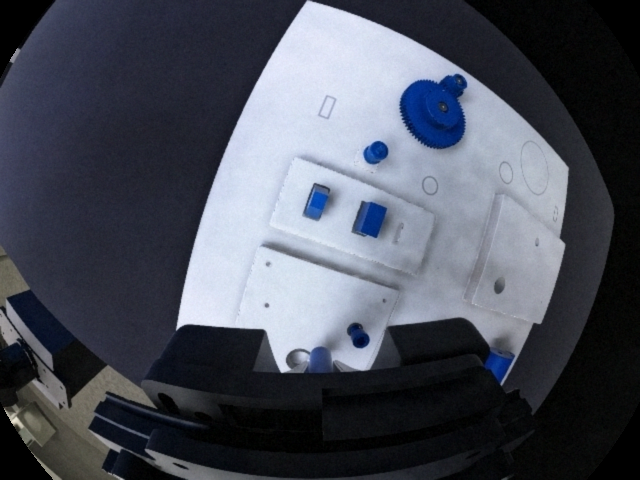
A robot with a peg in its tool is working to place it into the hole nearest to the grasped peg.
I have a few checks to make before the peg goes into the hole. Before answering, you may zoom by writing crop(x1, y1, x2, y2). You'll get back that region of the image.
crop(250, 290, 370, 410)
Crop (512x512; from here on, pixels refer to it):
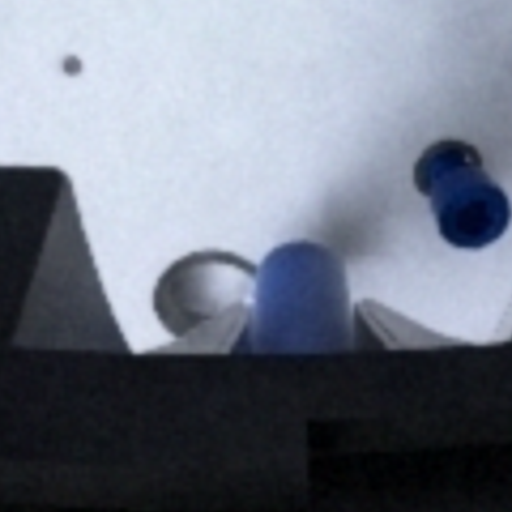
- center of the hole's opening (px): (213, 301)
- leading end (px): (300, 281)
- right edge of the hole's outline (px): (260, 295)
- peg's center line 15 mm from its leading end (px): (302, 315)
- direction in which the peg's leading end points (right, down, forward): [-0.02, 0.09, 1.00]
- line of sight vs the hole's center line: 33.5°
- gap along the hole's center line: 9.3 mm
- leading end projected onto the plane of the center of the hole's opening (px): (294, 254)
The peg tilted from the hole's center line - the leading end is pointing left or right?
right
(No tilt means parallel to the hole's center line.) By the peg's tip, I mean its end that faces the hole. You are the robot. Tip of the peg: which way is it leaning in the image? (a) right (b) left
a
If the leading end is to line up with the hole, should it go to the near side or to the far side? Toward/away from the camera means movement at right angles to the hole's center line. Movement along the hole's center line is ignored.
far side
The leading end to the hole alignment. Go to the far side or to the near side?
far side
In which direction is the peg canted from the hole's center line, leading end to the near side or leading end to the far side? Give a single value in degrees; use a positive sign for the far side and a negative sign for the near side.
11.1
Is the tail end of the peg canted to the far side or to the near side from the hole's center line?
near side
